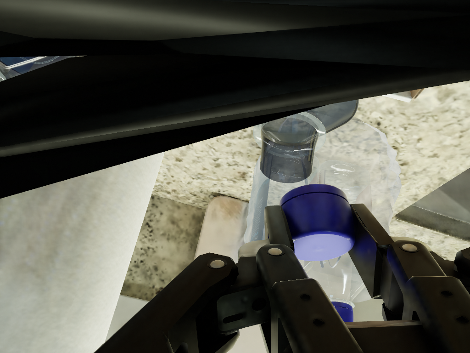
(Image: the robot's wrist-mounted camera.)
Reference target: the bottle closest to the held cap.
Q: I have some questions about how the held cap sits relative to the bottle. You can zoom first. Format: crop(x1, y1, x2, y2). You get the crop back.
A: crop(230, 120, 390, 280)
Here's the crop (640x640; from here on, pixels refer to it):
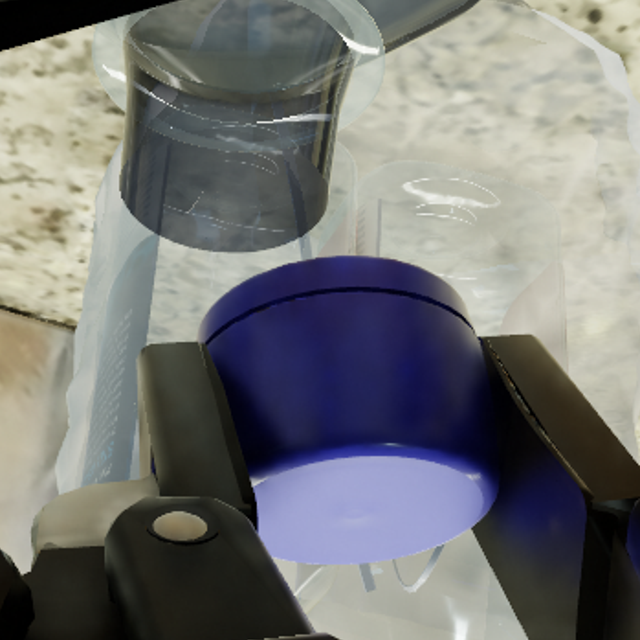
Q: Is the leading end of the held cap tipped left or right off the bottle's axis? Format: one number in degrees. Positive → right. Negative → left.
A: -9
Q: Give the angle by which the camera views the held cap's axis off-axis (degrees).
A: 59 deg
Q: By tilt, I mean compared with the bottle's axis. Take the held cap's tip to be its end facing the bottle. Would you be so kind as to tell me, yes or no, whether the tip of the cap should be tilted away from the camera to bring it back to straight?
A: No
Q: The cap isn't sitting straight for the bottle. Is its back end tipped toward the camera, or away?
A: Toward
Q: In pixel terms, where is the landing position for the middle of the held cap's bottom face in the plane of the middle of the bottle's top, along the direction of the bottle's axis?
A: [333, 251]
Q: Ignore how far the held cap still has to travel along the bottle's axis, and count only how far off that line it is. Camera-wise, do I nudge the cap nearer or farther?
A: nearer
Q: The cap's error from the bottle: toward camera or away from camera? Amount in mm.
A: Away from camera, 9.4 mm.
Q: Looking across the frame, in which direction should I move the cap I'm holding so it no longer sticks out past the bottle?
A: To the left.
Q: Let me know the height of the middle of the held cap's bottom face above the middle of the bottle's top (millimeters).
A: 9.8 mm
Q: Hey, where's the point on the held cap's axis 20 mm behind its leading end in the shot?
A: [352, 497]
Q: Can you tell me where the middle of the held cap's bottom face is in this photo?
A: [329, 328]
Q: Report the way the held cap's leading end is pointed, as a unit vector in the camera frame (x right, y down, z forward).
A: [0.00, -0.81, 0.58]
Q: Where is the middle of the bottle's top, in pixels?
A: [222, 195]
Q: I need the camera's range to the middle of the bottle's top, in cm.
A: 17.0 cm
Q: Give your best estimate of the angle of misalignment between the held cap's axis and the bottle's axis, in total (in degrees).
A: 9 deg
